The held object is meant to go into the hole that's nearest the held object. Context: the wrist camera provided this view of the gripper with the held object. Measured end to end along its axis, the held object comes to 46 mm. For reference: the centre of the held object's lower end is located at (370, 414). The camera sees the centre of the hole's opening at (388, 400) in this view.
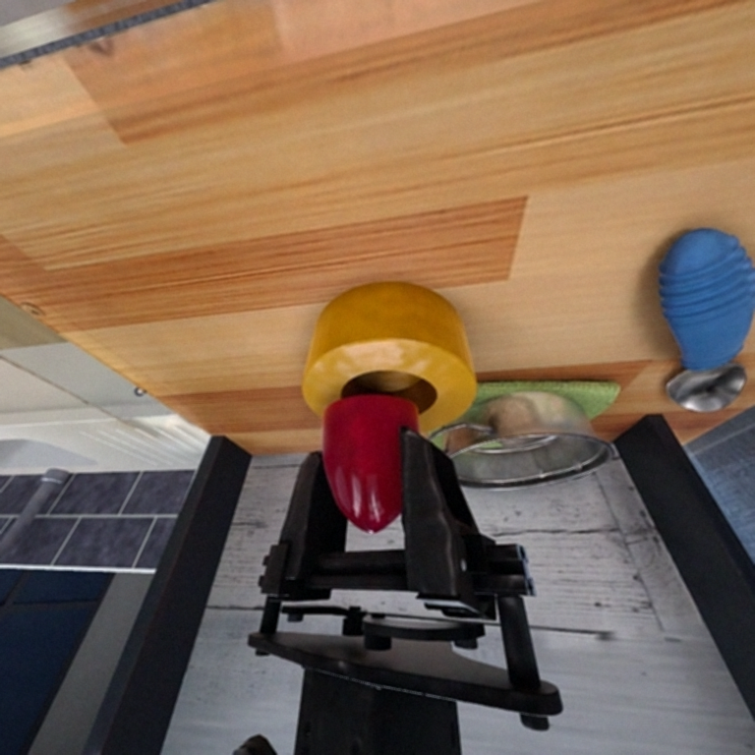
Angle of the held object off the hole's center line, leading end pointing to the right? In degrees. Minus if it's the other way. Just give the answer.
-5

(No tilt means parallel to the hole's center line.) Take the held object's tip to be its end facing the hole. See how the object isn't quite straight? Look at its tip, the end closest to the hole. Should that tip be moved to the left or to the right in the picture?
Right

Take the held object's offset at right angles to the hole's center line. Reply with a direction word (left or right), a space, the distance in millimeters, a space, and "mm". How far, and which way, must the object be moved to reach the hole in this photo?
right 8 mm

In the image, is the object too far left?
Yes

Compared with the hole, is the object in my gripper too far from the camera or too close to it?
It's too far from the camera.

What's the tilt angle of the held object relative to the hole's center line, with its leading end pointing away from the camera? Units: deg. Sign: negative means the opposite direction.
-7

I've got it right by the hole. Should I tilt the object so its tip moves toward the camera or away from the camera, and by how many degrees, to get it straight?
Tip away from the camera, 7°
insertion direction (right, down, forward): [0.03, -0.80, 0.60]
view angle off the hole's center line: 58°
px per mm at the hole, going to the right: 2.2
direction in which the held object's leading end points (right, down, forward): [-0.06, -0.87, 0.49]
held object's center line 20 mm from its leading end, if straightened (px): (368, 458)
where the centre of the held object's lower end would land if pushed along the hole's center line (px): (370, 403)
